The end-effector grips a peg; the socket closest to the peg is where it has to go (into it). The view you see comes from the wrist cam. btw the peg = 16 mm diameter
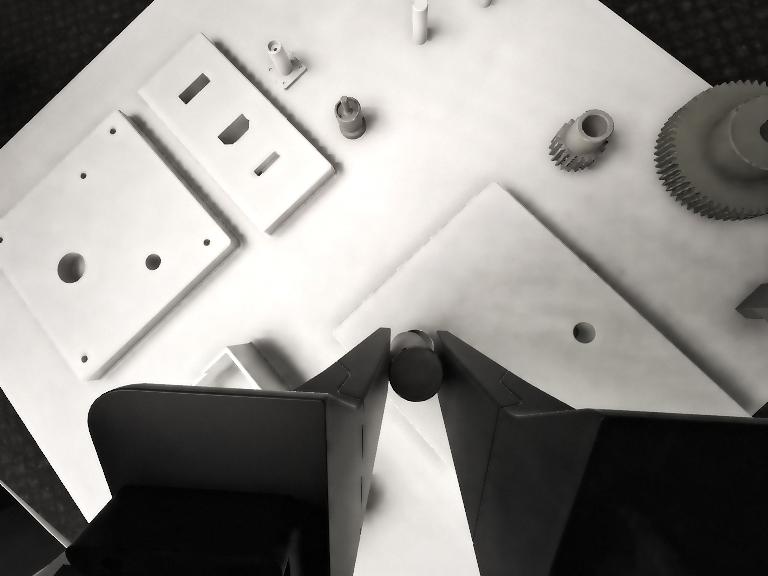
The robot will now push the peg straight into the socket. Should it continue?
No. Tilt the peg's rear end 4° left and 2° up in the image, pivoting on its leading end. Shift the peg 3.4 mm right. Then slide it straight in.

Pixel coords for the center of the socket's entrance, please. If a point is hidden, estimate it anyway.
(415, 348)

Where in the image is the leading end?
(407, 349)

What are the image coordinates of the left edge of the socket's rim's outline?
(396, 348)

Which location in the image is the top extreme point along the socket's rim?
(415, 329)

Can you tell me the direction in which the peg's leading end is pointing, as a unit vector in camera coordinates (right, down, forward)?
[0.03, 0.06, 1.00]

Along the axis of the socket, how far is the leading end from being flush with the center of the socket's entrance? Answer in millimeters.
Hard to tell from nearly end-on: probably 0 to 5 mm. A look from the side would settle it.

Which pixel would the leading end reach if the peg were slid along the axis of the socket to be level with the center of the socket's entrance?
(407, 348)
